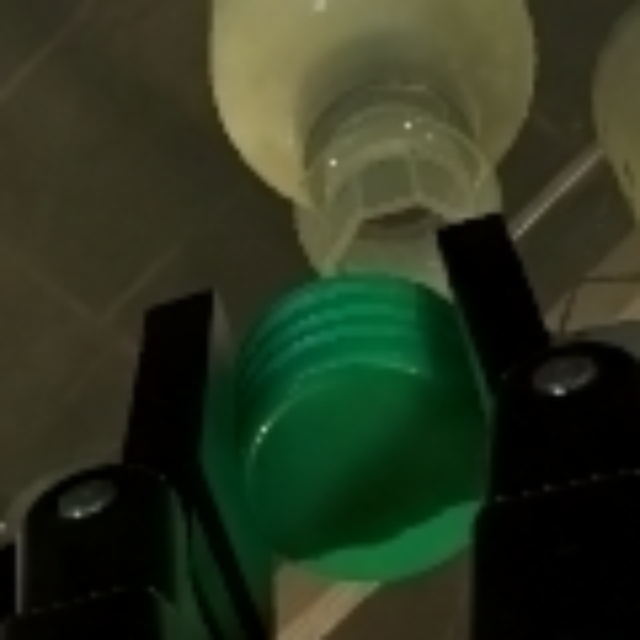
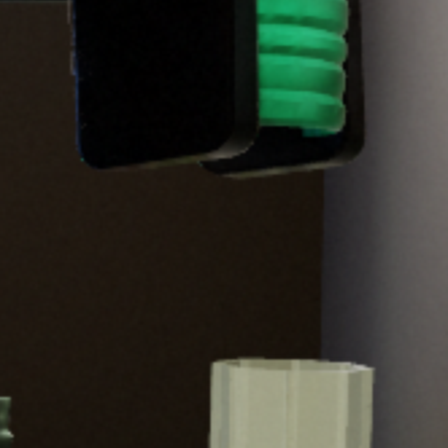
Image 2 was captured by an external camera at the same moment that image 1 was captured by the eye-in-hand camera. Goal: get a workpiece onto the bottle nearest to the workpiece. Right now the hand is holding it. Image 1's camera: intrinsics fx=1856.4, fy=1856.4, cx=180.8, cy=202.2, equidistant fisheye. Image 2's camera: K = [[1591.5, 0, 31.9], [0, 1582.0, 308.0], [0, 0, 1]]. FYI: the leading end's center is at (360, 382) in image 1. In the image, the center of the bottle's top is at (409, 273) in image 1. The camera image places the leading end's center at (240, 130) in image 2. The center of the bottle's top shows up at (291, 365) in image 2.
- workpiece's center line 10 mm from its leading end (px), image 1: (366, 436)
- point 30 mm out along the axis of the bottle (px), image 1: (432, 409)
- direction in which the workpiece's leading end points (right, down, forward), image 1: [0.03, -0.43, 0.90]
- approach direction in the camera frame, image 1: [0.03, -0.42, 0.91]
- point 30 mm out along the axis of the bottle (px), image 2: (299, 132)
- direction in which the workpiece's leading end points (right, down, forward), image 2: [-0.03, 1.00, 0.05]
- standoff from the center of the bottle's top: 30 mm
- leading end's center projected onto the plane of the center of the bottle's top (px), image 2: (233, 365)
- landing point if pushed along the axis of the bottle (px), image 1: (346, 248)

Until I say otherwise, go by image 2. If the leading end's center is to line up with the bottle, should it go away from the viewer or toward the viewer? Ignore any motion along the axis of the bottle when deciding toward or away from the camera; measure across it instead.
away

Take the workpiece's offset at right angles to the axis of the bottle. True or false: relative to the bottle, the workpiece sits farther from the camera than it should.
False

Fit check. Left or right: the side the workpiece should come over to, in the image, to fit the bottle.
Right

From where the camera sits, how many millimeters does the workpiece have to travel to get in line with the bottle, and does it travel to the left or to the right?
7 mm, to the right
